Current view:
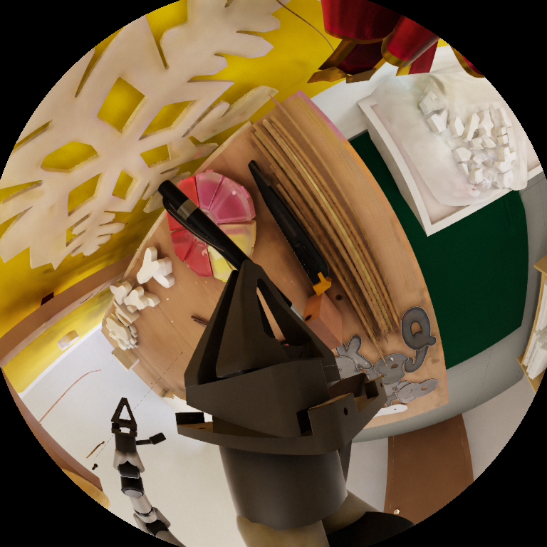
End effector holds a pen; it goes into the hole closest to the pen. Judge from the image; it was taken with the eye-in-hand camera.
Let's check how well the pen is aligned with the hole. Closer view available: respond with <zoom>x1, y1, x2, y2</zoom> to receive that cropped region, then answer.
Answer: <zoom>240, 280, 340, 380</zoom>
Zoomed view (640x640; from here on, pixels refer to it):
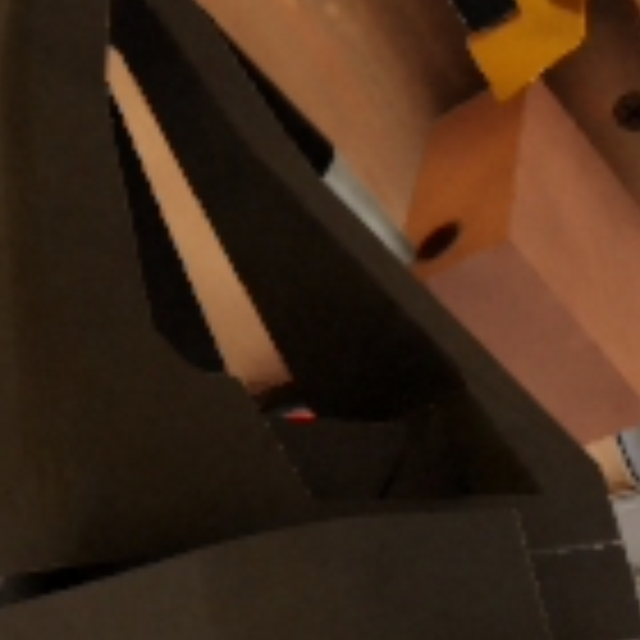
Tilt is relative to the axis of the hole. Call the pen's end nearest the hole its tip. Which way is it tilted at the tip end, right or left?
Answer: right
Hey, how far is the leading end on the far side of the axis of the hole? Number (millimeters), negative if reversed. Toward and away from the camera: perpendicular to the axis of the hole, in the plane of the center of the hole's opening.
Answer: -3
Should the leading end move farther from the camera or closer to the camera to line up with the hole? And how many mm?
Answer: farther, 3 mm
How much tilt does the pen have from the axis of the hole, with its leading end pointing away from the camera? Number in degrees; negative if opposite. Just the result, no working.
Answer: 11
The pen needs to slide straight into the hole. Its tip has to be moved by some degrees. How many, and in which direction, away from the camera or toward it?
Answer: 11 degrees, toward the camera.
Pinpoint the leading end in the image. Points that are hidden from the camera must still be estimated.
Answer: [410, 260]
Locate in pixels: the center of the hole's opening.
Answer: [437, 241]
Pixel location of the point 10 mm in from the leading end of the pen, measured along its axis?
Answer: [362, 216]
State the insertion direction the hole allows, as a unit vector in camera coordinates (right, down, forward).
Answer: [0.64, 0.76, 0.15]
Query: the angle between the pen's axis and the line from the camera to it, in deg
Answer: 55 degrees
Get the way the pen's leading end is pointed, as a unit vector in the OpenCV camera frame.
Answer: [0.67, 0.66, 0.33]
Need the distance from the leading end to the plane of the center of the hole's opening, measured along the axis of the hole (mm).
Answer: 2 mm
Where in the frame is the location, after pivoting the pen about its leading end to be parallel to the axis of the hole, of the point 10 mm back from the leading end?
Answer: [363, 206]
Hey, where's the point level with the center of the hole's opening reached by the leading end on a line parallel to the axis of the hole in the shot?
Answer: [418, 269]
